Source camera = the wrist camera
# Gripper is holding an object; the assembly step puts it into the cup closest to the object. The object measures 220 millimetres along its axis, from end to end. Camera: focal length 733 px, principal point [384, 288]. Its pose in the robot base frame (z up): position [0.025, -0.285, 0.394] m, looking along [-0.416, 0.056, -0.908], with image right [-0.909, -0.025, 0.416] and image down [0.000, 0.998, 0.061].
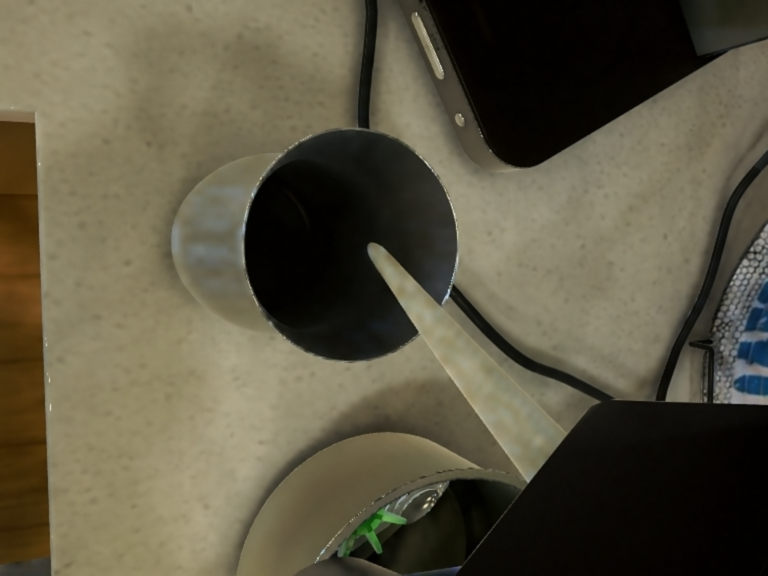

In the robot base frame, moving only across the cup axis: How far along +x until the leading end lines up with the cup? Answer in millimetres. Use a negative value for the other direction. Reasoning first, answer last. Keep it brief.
Move down in the image ≈ 0.1 mm, along [0.00, 1.00, 0.00]
Move farther from the camera ≈ 0.2 mm, along [-1.00, 0.00, 0.00]
x: 0.1 × 0.0 + 0.2 × -1.0 = -0.2 mm
Answer: -0.2
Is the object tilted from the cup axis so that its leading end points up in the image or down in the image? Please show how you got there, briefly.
Leading end at [371, 246]
50 mm back along its center line: [393, 271]
If it were straight, that would be at [445, 247]
The difference has a component of 25.0 px down in the image
At about 3.75 px/mm, that's 25.0 / 3.75 = 6.7 mm
Its tail end leans asin(6.7 / 50) = 8° that way, so its leading end points up in the image
Answer: up
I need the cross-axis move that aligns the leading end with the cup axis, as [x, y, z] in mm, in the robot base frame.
[-0.2, 0.1, 0.0]
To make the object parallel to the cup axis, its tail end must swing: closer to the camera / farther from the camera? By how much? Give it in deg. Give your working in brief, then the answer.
Leading end at [371, 246]
50 mm back along its center line: [393, 271]
If it were straight, that would be at [445, 247]
The difference has a component of 47.5 px closer to the camera
At about 3.33 px/mm, that's 47.5 / 3.33 = 14.3 mm
Its tail end leans asin(14.3 / 50) = 17° that way, so its leading end points farther from the camera
Answer: 17 deg farther
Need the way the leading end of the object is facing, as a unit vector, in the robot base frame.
[-0.28, -0.13, -0.95]
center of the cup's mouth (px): [357, 246]
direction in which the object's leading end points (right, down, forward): [-0.13, -0.19, 0.97]
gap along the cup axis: 12.2 mm
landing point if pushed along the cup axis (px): [357, 245]
